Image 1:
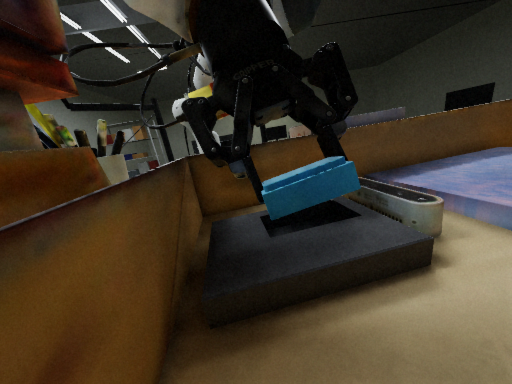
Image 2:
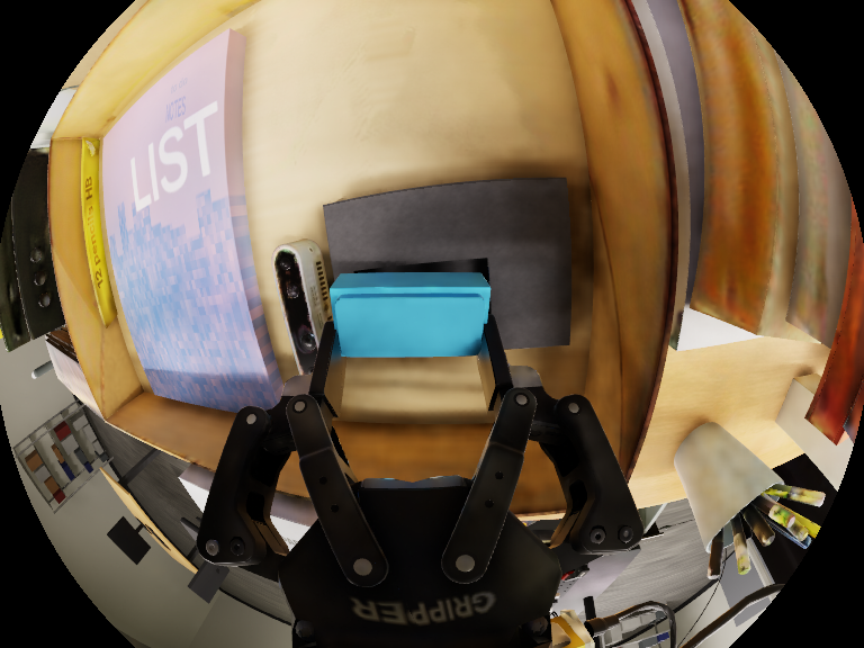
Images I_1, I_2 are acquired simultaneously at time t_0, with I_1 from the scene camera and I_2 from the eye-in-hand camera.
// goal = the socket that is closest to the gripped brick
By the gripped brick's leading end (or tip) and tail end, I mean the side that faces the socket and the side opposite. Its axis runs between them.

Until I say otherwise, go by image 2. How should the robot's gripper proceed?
Swing the gripped brick's tail end 10.8° left and 7.3° up in the image, pivoting on its leading end. Twist it 7.8° counterclockwise, as seen from its tail end. Shift the gripped brick 3.0 mm right. Then slide it straight in.
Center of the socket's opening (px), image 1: (306, 216)
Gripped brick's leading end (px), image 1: (309, 199)
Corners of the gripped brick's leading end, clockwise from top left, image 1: (268, 208), (339, 182), (361, 188), (271, 220)
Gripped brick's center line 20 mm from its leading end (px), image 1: (300, 175)
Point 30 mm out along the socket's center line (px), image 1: (302, 179)
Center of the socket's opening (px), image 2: (422, 299)
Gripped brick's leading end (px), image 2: (410, 305)
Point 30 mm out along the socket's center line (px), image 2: (409, 318)
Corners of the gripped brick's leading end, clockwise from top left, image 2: (340, 273), (481, 272), (476, 334), (346, 335)
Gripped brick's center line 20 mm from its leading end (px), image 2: (410, 324)
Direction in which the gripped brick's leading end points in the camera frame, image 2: [-0.05, -0.45, 0.89]
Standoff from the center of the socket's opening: 13.5 mm
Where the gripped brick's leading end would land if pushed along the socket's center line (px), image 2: (416, 297)
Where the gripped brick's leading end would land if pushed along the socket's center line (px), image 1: (310, 215)
